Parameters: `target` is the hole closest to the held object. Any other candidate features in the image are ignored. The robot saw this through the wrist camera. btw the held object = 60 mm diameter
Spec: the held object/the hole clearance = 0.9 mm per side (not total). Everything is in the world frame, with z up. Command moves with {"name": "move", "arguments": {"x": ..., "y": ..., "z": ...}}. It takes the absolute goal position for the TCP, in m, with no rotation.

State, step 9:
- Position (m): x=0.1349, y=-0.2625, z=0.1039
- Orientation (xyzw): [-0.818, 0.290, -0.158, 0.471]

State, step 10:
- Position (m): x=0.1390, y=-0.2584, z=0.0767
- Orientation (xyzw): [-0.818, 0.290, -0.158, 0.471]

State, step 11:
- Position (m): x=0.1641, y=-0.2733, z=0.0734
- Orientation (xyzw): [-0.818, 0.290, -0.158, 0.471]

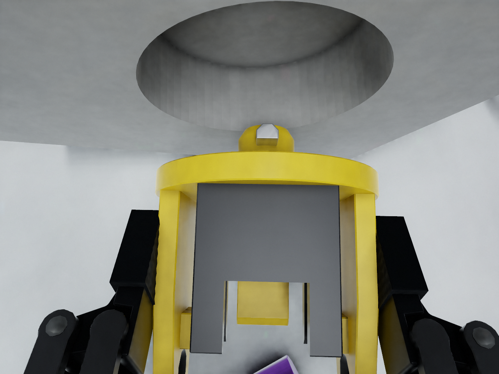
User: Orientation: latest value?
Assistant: [-0.818, 0.290, -0.158, 0.471]

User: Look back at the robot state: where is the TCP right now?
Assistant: x=0.1641, y=-0.2733, z=0.0734

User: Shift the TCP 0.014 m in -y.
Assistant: {"name": "move", "arguments": {"x": 0.1641, "y": -0.2873, "z": 0.0734}}

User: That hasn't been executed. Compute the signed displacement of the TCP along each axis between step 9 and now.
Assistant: x=0.0292, y=-0.0108, z=-0.0305
